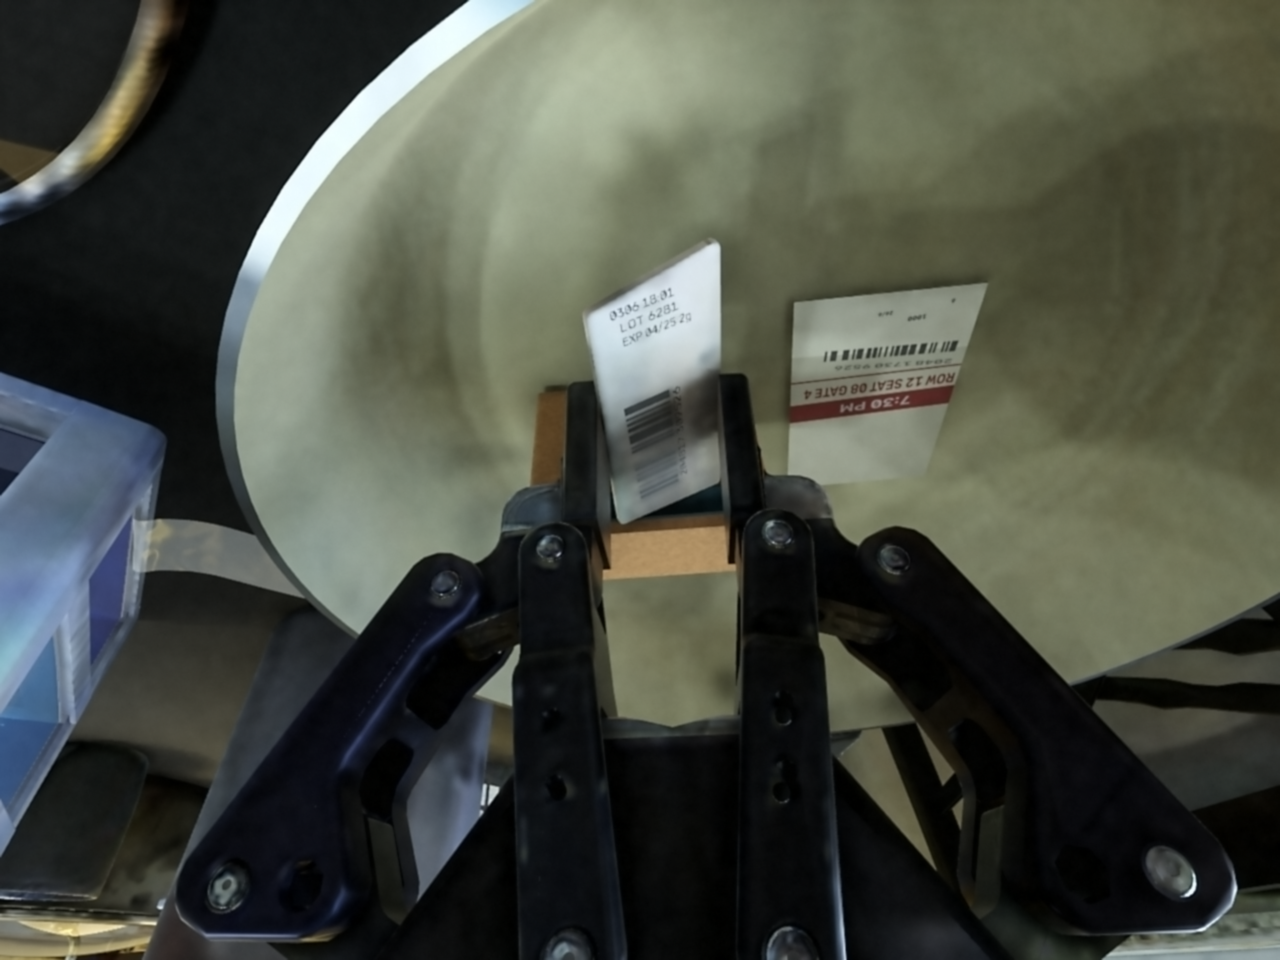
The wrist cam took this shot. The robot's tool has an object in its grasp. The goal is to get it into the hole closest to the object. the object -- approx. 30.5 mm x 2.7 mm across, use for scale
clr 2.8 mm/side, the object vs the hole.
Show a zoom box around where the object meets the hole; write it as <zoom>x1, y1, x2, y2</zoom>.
<zoom>490, 220, 890, 620</zoom>
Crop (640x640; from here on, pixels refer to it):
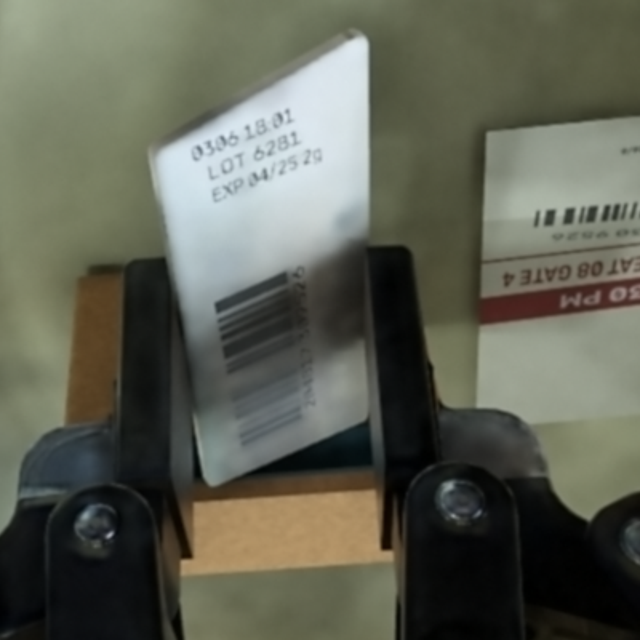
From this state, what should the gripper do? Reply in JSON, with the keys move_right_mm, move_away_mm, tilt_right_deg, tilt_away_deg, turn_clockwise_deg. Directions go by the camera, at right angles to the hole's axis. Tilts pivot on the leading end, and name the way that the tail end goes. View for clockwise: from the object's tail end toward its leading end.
{"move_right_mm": 0.7, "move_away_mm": 0.1, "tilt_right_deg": 1, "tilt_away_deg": 0, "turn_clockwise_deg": 24}
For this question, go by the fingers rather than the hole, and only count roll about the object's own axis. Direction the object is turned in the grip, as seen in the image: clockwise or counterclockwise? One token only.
counterclockwise
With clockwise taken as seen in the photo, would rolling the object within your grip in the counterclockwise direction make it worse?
Yes
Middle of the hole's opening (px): (292, 451)
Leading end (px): (287, 449)
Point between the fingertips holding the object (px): (273, 295)
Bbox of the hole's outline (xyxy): [185, 425, 402, 479]
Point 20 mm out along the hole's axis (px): (290, 372)
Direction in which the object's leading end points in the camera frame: [0.07, 0.63, 0.77]
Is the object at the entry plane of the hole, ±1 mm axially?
Yes
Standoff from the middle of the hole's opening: 1 mm
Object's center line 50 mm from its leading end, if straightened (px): (280, 212)
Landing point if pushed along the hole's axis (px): (288, 452)
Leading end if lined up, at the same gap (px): (291, 449)
